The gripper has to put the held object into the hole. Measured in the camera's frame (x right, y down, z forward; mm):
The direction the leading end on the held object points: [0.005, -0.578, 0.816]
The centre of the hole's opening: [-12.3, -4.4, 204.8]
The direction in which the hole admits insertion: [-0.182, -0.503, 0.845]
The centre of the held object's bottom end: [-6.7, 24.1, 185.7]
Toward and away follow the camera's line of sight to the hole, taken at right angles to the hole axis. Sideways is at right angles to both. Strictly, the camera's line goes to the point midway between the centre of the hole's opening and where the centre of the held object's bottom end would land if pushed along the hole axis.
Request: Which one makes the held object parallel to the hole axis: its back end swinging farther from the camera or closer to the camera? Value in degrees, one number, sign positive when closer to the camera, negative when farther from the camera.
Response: 2.6
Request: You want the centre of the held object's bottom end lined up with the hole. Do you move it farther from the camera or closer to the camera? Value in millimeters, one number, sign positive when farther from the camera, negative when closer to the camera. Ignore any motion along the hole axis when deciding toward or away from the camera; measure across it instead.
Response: -14
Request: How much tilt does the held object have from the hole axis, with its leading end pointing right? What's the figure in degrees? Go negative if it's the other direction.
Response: 11.4
